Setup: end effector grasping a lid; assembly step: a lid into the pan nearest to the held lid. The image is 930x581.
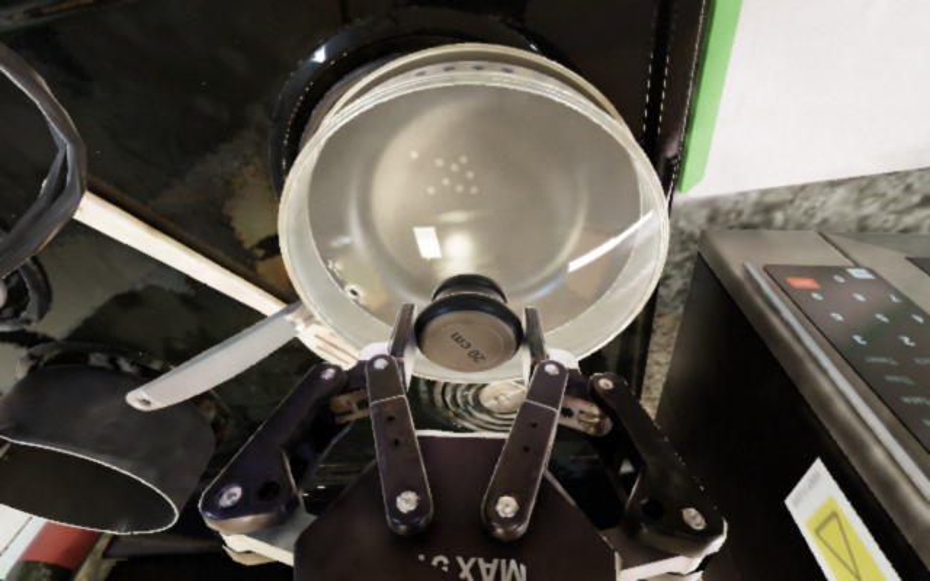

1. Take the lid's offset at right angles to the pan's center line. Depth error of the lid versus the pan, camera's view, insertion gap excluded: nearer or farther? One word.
nearer
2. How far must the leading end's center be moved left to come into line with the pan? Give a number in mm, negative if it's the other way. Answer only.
0
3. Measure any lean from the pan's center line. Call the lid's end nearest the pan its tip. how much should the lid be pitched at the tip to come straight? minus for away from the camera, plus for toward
-3.2°
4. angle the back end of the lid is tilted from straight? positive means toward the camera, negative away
-3.2°
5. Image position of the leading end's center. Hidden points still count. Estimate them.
(471, 243)
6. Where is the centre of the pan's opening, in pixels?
(471, 240)
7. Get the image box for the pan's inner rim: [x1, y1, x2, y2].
[304, 51, 643, 351]
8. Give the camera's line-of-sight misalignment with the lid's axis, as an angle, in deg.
36.0
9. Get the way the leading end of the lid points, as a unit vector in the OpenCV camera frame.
[0.04, -0.68, 0.73]
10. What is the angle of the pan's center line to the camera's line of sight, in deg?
32.3
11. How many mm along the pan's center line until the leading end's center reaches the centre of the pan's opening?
9 mm
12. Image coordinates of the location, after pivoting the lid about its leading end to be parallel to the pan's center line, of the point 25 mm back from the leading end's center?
(471, 267)
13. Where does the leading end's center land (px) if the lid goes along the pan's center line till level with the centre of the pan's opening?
(472, 235)
